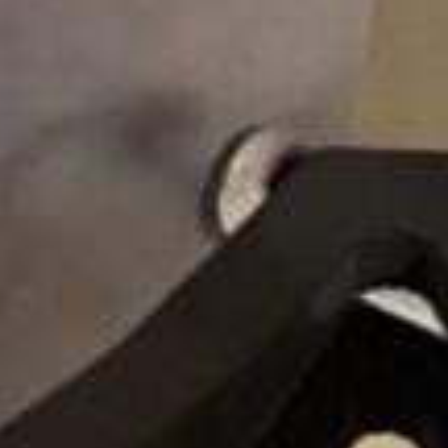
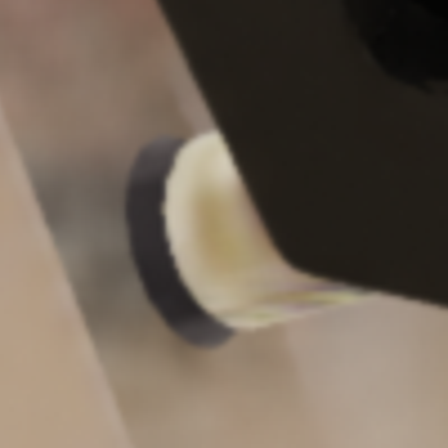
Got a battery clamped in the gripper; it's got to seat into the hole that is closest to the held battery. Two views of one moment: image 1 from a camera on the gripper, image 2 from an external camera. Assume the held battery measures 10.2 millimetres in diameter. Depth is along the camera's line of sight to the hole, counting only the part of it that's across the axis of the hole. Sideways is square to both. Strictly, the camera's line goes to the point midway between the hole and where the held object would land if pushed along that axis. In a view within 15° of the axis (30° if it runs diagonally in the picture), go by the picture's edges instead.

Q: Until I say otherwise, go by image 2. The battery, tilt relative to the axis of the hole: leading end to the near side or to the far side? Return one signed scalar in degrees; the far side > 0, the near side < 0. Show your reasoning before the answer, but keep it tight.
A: Leading end at [200, 239]
10 mm back along its center line: [363, 194]
If it were straight, that would be at [363, 194]
The difference has a component of 0.2 px to the near side
At about 9.2 px/mm, that's 0.2 / 9.2 = 0.0 mm
Its back end leans asin(0.0 / 10) = 0° that way
Answer: 0
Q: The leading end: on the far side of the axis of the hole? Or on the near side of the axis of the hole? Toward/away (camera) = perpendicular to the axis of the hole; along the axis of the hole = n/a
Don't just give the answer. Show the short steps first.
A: Image 2: leading end at [200, 239], hole at [189, 241]
Image 1: leading end at [242, 177], hole at [237, 184]
Let g be the gap along the axis, d the offset away from image 2's camera, and s the offset downward in image 2
s ≈ 0.0 mm
In image 2 it looks 0.6 mm out along the axis: 0.85 g + 0.52 d = 0.6
In image 1 it looks -0.7 mm across the axis (down is positive): -0.95 d - 0.3 s = -0.7
Solving: g = 0.3 mm, d = 0.7 mm
Answer: far side
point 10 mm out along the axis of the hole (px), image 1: [329, 225]
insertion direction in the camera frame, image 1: [-0.83, -0.26, 0.49]
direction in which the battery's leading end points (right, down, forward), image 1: [-0.83, -0.26, 0.49]
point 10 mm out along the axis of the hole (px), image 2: [351, 196]
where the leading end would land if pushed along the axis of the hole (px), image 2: [196, 240]
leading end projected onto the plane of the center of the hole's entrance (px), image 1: [239, 176]
